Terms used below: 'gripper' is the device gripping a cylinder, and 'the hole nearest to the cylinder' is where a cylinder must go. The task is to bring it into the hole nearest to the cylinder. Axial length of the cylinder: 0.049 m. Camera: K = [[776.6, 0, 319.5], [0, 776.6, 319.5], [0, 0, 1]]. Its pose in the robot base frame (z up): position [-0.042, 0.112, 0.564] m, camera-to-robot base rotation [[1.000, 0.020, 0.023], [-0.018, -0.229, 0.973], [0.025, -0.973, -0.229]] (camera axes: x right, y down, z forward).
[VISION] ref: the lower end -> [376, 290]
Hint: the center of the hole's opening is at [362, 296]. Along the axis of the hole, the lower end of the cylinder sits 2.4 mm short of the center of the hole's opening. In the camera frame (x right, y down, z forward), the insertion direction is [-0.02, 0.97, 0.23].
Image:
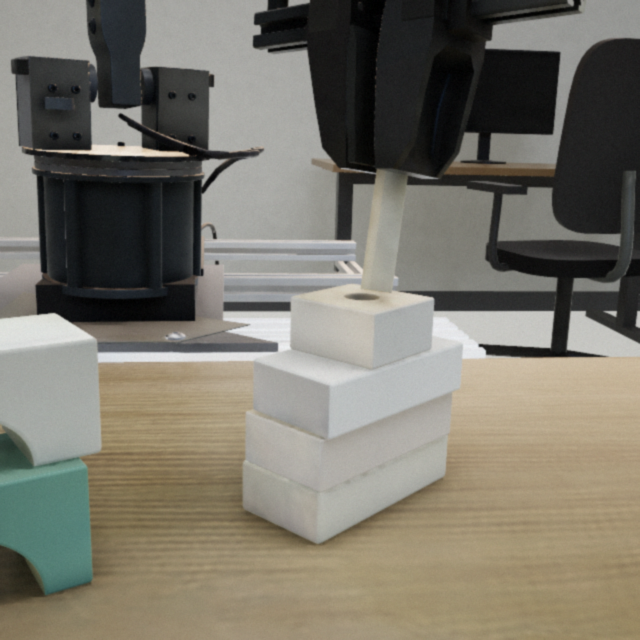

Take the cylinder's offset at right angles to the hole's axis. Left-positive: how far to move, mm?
3.8 mm
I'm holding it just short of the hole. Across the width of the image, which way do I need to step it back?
To the left.
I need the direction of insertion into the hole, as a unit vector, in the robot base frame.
[0.00, 0.00, -1.00]
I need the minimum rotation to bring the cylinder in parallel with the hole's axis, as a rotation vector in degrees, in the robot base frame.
[11, -7, 0]
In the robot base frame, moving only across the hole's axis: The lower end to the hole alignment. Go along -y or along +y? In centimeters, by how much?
0.35 cm +y
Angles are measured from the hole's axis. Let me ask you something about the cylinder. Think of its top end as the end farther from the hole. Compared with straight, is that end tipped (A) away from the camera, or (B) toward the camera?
A
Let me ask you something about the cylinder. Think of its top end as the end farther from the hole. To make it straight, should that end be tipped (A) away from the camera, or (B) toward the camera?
B
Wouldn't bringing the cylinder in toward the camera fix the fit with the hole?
No
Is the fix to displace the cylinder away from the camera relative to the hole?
Yes
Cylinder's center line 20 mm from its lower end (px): [385, 219]
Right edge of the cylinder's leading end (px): [391, 293]
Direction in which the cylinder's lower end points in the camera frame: [-0.13, 0.99, 0.03]
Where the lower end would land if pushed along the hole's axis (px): [375, 299]
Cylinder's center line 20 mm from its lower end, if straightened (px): [379, 218]
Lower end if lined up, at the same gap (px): [362, 288]
